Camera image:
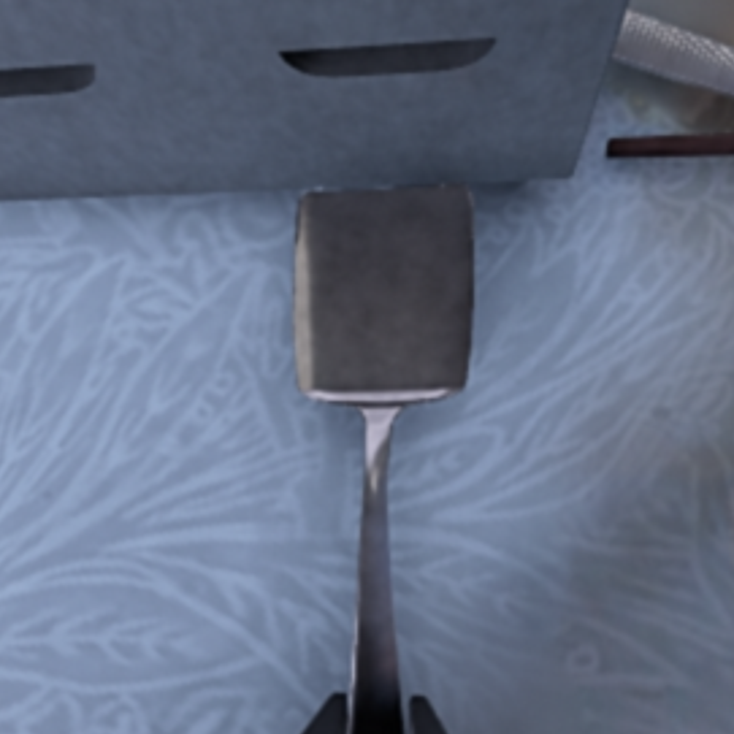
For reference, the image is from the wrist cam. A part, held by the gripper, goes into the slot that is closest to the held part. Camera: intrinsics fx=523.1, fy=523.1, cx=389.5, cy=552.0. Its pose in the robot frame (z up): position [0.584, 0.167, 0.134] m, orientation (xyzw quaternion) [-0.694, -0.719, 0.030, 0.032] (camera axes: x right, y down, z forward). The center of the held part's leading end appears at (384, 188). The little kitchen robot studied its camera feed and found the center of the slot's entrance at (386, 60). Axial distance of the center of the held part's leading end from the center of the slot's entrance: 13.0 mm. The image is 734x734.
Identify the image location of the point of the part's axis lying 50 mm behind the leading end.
(381, 405)
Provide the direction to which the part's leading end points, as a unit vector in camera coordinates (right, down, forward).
[0.01, -0.99, 0.10]
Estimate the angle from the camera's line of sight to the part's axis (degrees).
49°
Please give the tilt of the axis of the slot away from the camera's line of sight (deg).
42°
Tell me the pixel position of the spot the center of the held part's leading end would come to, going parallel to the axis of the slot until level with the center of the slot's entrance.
(386, 134)
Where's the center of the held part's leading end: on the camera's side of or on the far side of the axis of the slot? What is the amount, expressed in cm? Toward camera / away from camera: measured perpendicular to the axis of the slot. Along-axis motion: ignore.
Far side, 1.63 cm
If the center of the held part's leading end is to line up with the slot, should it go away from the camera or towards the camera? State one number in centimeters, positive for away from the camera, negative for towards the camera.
-1.63
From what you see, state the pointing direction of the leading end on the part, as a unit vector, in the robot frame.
[-1.00, -0.02, -0.02]
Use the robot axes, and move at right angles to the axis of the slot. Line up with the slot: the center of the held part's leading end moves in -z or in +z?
+z
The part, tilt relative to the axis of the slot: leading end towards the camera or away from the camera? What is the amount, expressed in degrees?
Away, 1°
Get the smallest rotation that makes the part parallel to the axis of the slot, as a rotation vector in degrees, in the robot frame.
[0, 1, -1]
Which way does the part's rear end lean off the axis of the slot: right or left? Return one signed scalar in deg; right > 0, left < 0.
1
